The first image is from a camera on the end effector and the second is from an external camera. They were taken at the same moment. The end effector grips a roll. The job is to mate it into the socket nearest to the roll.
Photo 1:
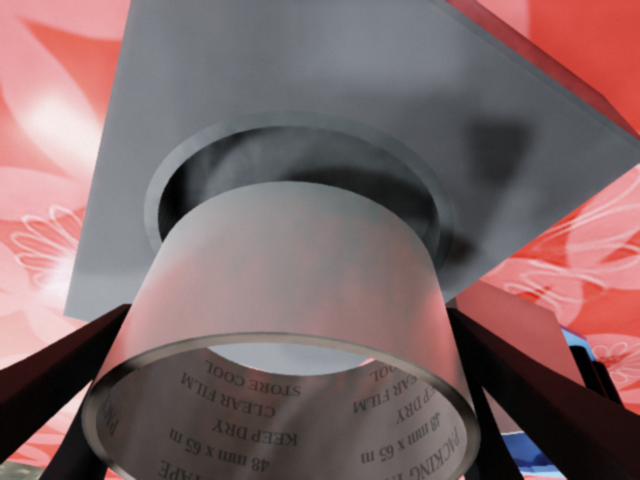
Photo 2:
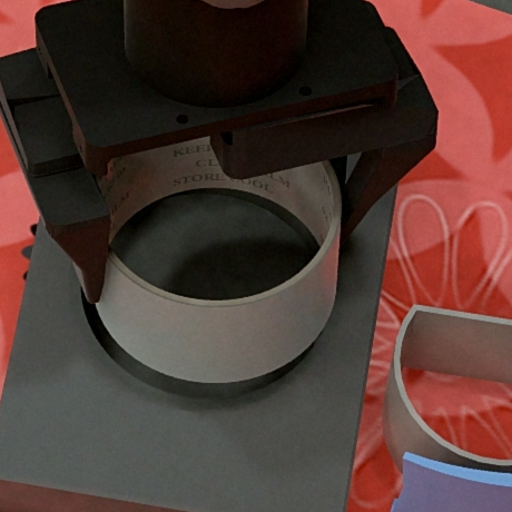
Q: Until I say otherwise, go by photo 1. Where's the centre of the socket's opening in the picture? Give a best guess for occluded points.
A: x=299, y=247
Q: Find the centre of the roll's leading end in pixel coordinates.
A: x=296, y=300
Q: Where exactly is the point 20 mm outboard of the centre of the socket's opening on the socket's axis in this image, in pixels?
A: x=295, y=299
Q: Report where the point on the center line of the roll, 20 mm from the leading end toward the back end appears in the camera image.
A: x=291, y=357
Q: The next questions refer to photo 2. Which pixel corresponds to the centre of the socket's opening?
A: x=206, y=284
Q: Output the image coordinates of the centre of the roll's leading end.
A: x=214, y=280
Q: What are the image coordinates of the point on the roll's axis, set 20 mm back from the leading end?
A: x=214, y=246
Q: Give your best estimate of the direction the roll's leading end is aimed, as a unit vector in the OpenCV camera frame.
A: [0.00, 0.55, 0.83]
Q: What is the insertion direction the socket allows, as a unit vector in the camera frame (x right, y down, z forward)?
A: [-0.04, 0.44, 0.90]
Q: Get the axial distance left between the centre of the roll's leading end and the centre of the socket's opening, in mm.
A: 15.8
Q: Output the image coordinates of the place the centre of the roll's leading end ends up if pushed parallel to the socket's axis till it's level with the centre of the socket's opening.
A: x=212, y=300
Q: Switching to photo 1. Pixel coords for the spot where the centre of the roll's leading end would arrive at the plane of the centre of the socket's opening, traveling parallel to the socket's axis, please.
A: x=299, y=261
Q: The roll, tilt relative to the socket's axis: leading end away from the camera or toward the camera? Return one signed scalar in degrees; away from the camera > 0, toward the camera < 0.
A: 7.6
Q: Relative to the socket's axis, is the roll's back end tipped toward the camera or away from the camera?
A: toward
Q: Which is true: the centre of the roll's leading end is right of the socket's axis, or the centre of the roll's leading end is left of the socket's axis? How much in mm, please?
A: 0.4 mm right
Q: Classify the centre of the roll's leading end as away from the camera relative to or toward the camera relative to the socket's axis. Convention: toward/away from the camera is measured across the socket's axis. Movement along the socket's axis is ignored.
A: away
